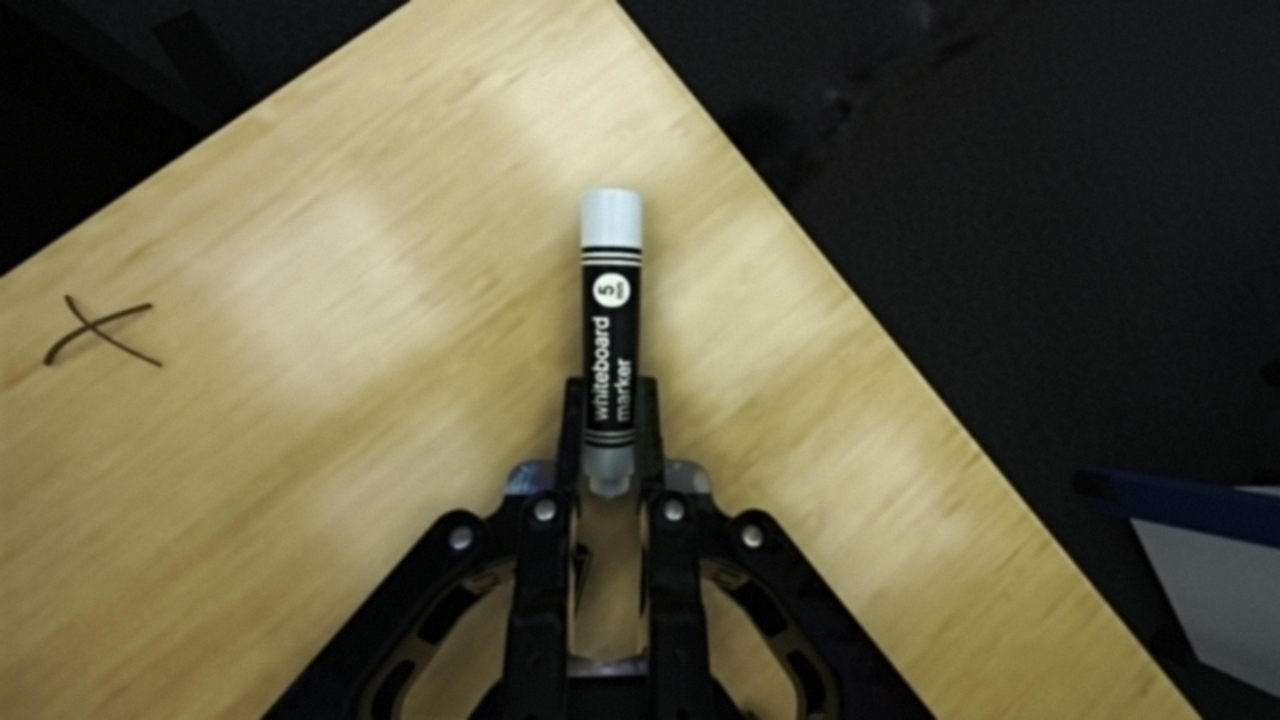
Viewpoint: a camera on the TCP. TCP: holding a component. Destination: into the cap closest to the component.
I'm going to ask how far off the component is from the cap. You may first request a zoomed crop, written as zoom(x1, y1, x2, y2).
zoom(460, 330, 710, 580)
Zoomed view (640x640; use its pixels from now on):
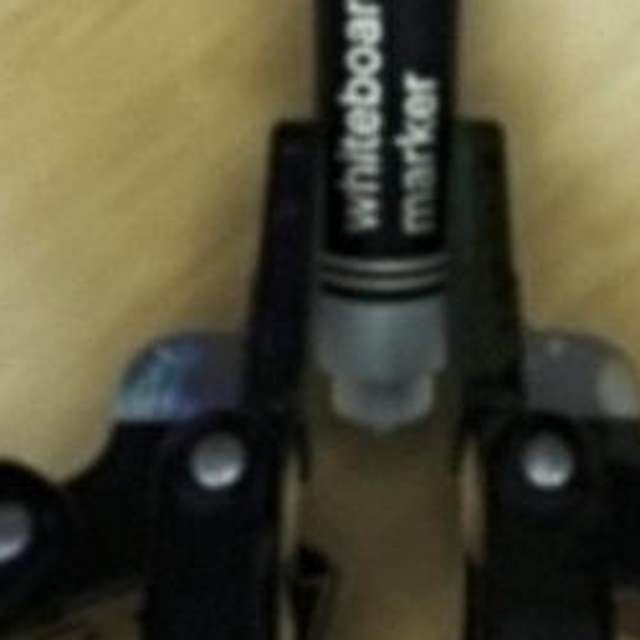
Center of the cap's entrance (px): [280, 556]
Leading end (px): [382, 432]
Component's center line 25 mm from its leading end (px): [384, 251]
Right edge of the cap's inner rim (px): [330, 569]
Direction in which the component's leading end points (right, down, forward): [-0.02, 0.99, 0.15]
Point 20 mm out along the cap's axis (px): [320, 405]
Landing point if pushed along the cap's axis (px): [346, 570]
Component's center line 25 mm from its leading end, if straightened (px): [430, 249]

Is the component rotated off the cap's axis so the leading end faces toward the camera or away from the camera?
Away

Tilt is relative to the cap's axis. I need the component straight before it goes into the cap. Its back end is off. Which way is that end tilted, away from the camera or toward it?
Toward the camera.

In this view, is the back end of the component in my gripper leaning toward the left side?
Yes

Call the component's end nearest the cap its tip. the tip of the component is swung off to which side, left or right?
right

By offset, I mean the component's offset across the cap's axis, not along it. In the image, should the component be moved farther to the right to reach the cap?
No

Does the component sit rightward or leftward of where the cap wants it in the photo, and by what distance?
Rightward, 8.8 mm
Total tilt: 19°
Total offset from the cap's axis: 8.8 mm
